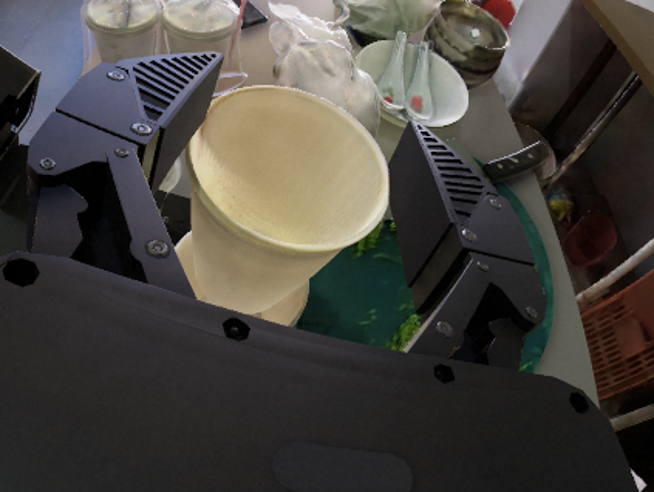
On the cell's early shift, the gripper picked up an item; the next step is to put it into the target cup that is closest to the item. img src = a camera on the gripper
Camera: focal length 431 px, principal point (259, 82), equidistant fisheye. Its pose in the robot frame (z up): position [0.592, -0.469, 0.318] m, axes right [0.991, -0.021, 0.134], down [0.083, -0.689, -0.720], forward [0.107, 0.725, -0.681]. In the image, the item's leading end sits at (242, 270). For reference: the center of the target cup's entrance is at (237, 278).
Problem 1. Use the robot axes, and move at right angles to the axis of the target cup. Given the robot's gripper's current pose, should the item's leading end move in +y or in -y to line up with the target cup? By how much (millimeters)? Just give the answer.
-y, 3.7 mm
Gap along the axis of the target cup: 3.9 mm
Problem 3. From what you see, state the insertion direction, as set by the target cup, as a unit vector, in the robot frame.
[0.00, 0.00, -1.00]
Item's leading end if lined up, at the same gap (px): (238, 276)
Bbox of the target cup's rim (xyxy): [168, 219, 305, 344]
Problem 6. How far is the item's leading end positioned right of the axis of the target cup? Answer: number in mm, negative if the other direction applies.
1.0
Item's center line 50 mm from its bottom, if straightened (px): (253, 230)
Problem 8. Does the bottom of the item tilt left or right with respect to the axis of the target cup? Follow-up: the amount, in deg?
Left, 4 degrees
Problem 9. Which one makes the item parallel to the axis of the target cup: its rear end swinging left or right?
Left
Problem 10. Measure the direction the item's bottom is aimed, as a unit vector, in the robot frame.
[-0.09, -0.07, -0.99]
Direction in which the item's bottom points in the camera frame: [-0.22, 0.76, 0.62]
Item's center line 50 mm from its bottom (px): (263, 224)
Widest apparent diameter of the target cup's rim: 137 px
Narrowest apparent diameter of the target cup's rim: 123 px
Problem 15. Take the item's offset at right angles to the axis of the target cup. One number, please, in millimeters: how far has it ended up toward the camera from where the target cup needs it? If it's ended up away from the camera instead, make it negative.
-4.0 mm
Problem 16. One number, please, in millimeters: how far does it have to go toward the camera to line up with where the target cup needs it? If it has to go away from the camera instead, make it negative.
+4.0 mm
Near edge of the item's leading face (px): (230, 312)
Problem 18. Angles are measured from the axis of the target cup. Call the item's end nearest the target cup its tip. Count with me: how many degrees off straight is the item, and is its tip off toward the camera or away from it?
5 degrees, toward the camera.
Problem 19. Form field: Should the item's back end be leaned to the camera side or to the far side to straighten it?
The back end should be leaned 5° to the camera side.
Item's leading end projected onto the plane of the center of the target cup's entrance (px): (241, 273)
